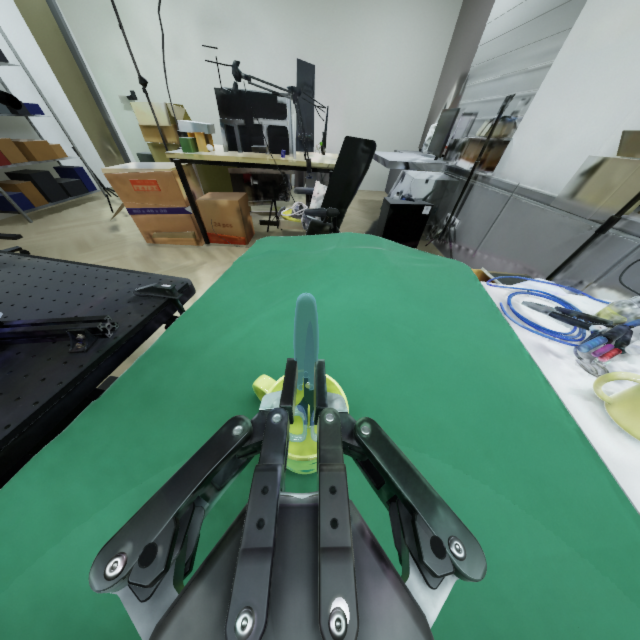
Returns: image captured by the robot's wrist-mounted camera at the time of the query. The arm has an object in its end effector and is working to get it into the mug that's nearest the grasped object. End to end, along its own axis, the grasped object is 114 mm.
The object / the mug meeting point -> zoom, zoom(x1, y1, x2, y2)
zoom(230, 330, 390, 490)
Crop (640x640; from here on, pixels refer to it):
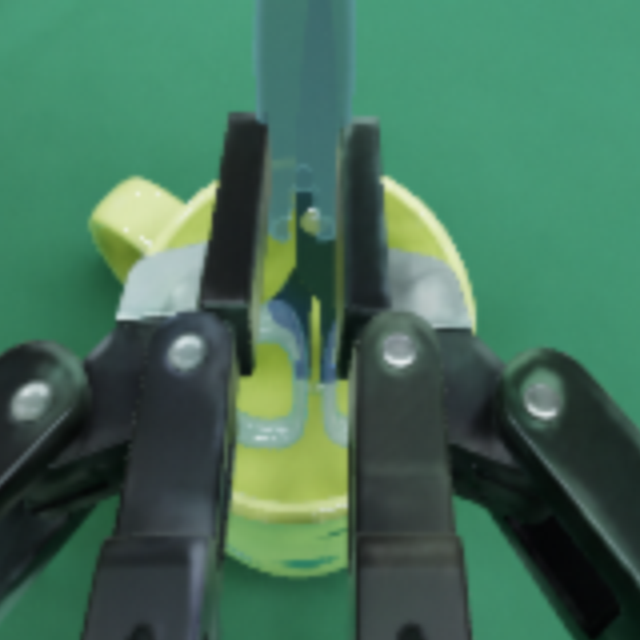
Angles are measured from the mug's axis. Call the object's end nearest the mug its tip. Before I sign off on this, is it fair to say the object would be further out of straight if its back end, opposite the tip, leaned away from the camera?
No
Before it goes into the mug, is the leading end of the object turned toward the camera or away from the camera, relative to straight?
away
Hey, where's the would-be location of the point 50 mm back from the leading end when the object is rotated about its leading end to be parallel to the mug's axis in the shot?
x=302, y=104
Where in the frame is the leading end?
x=303, y=229
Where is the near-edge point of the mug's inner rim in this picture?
x=305, y=505
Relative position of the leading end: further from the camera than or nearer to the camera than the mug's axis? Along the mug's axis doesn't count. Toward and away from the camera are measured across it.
Further
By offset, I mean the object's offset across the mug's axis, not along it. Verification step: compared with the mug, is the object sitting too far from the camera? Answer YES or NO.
YES
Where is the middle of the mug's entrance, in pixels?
x=302, y=309
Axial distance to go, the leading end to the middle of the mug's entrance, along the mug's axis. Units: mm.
Unclear at this size: probably 8 to 30 mm. A closer look would help.
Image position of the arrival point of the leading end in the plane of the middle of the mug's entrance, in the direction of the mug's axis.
x=304, y=276
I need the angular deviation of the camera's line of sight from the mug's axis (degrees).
20°
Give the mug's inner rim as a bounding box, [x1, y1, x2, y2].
[135, 166, 464, 503]
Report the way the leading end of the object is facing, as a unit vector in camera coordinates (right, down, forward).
[-0.06, 0.65, 0.76]
